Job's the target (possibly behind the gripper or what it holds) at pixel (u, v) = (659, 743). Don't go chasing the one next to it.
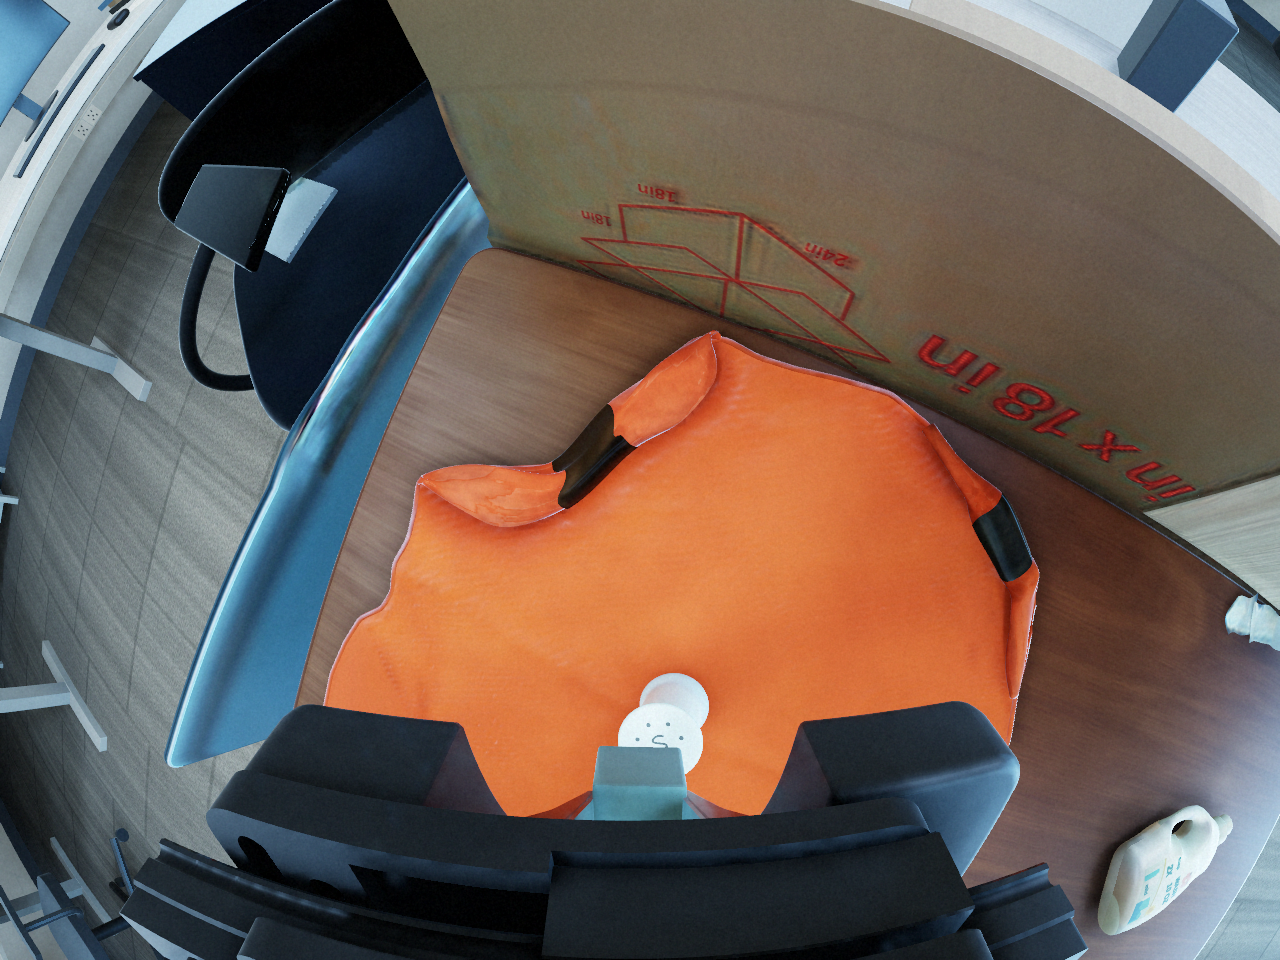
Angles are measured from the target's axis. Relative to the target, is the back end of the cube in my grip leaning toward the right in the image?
Yes

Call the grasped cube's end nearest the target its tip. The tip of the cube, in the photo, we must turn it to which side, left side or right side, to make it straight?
right

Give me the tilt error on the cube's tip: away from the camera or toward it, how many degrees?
Toward the camera, 5.0°

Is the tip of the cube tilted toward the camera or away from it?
toward

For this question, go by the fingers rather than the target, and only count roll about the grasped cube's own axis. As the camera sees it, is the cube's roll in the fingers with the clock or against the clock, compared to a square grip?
with the clock

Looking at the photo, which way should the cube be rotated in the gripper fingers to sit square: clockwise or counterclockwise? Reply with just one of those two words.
counterclockwise

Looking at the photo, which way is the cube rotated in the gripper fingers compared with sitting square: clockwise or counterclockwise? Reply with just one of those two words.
clockwise

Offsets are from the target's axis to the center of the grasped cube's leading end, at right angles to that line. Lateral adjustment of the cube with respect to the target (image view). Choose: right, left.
Right

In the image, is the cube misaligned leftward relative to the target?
Yes

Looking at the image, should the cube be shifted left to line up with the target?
No

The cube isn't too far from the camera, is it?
Yes, it is.

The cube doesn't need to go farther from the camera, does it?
No, it doesn't.

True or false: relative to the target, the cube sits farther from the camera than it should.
True
